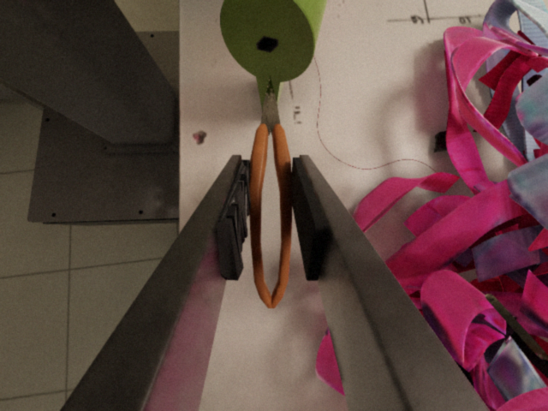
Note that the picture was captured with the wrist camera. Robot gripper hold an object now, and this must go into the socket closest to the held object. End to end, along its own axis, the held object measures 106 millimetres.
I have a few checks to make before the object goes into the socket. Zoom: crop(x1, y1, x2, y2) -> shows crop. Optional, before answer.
crop(200, 20, 320, 140)
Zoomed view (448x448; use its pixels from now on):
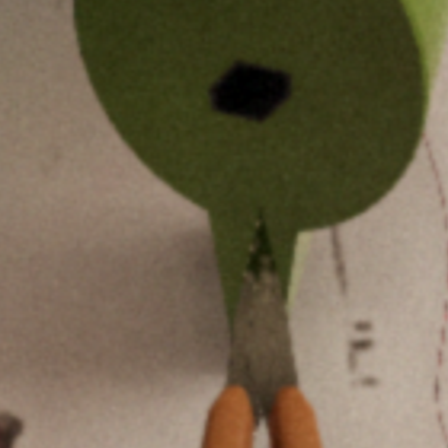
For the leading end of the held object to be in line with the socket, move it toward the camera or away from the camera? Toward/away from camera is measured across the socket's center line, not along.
toward
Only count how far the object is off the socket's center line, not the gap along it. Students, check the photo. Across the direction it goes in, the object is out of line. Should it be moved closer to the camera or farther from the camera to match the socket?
Closer
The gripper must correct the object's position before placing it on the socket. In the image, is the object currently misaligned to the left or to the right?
To the right
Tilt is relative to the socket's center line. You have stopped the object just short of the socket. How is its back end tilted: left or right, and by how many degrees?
Right, 14°
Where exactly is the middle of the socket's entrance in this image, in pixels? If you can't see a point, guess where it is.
x=249, y=92
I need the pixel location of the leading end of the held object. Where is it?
x=260, y=212
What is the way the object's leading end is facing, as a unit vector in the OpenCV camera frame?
[-0.01, -0.99, 0.14]
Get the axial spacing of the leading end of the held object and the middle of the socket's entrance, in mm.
10.8 mm
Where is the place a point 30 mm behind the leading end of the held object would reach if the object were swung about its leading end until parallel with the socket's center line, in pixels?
x=201, y=417
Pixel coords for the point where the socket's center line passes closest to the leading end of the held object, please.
x=228, y=165
